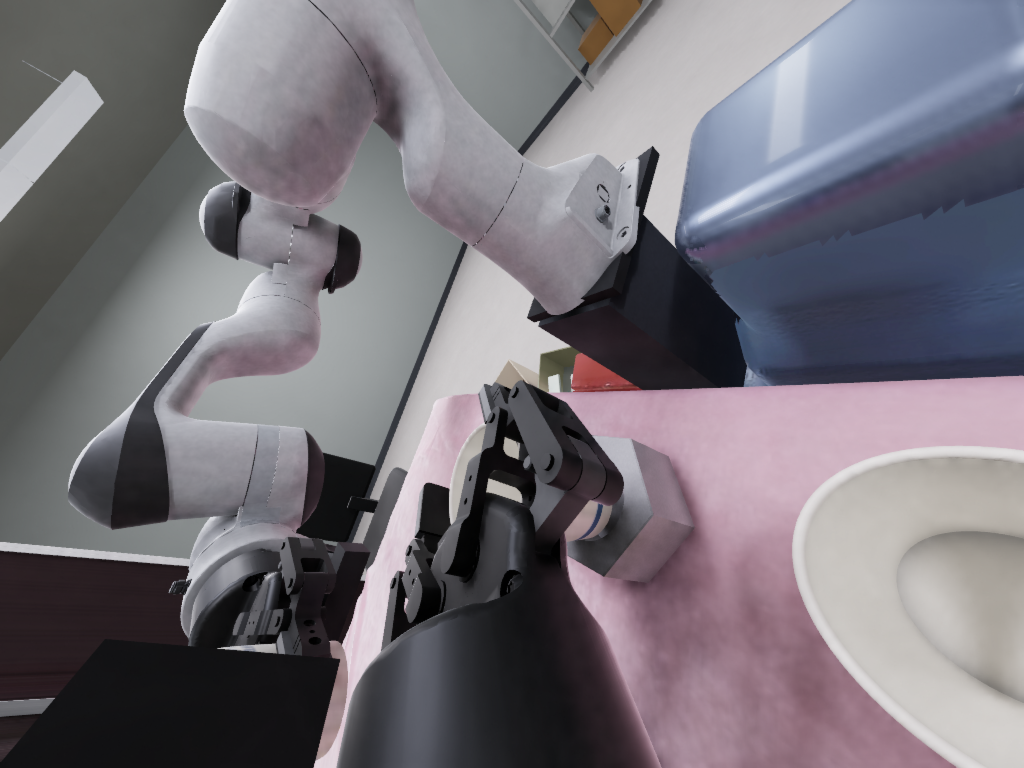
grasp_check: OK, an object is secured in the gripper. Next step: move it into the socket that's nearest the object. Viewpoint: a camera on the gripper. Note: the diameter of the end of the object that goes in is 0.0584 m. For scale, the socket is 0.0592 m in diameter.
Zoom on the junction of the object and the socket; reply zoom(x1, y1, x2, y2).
zoom(370, 380, 620, 630)
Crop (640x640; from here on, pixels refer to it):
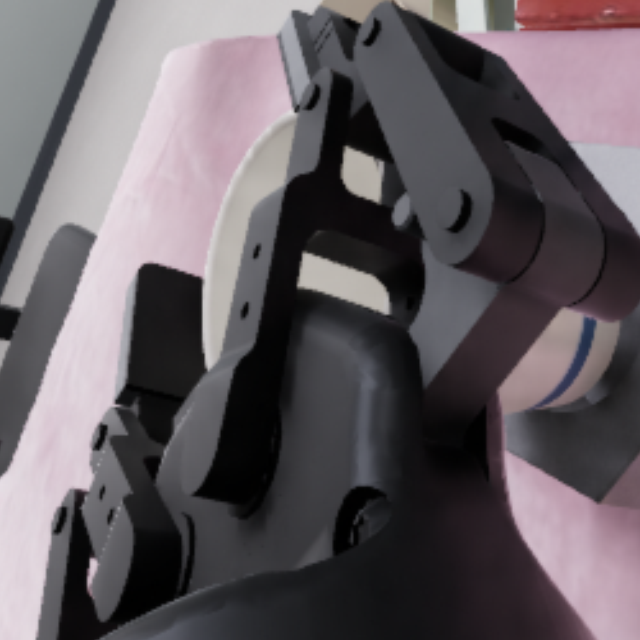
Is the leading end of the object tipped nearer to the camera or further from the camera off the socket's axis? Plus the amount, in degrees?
5 degrees further
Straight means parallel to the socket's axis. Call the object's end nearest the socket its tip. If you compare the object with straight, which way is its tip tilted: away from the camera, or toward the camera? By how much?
Away from the camera, 5 degrees
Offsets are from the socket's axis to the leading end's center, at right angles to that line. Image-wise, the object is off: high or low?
Low
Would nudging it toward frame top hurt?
No
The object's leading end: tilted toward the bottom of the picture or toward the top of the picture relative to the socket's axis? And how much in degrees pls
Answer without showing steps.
6 degrees up
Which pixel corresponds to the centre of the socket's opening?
[560, 294]
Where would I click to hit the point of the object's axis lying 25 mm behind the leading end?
[476, 293]
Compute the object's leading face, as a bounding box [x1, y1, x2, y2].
[472, 205, 622, 406]
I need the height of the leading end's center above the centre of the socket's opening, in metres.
0.007
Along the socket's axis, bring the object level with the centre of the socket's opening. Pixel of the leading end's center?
[557, 306]
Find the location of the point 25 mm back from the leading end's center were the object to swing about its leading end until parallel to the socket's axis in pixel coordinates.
[473, 281]
